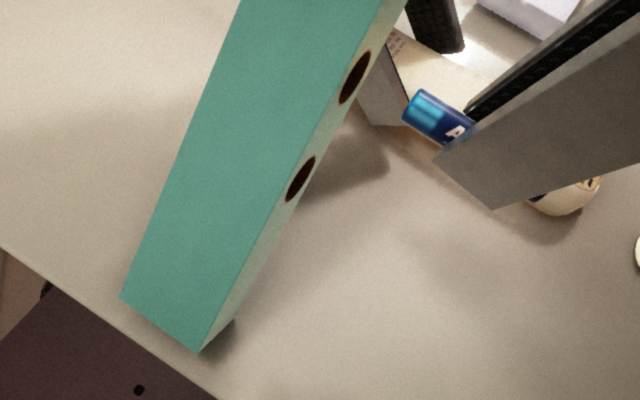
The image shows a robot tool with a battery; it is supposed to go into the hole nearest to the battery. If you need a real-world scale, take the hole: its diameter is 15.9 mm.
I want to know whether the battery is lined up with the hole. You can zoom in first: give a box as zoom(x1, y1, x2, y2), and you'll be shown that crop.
zoom(300, 10, 510, 220)
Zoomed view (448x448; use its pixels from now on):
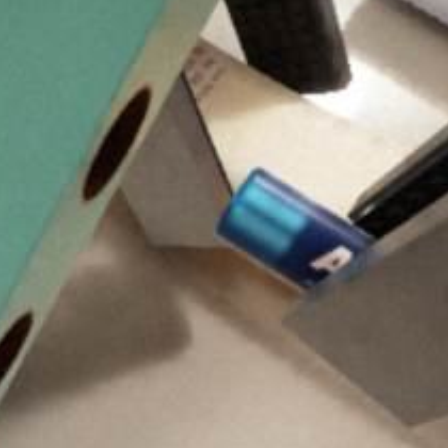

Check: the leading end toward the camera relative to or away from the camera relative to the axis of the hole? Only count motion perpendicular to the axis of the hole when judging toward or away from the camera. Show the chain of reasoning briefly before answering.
Leading end at [233, 199], hole at [117, 145]
Gap along the axis ≈ 15.8 mm
Pushed straight in, it lands at [131, 139]
Its miss has a component of 9.6 px away from the camera
Scale that way ≈ 1.6 px/mm
Offset = 9.6 / 1.6 = 6.0 mm
Final answer: away

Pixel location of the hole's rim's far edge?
[128, 151]

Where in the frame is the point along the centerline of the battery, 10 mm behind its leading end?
[298, 239]

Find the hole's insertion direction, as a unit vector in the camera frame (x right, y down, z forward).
[-0.83, -0.53, 0.14]

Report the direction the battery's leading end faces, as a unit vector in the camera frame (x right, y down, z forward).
[-0.83, -0.55, 0.10]

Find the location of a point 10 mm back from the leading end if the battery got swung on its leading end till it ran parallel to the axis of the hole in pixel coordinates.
[300, 237]
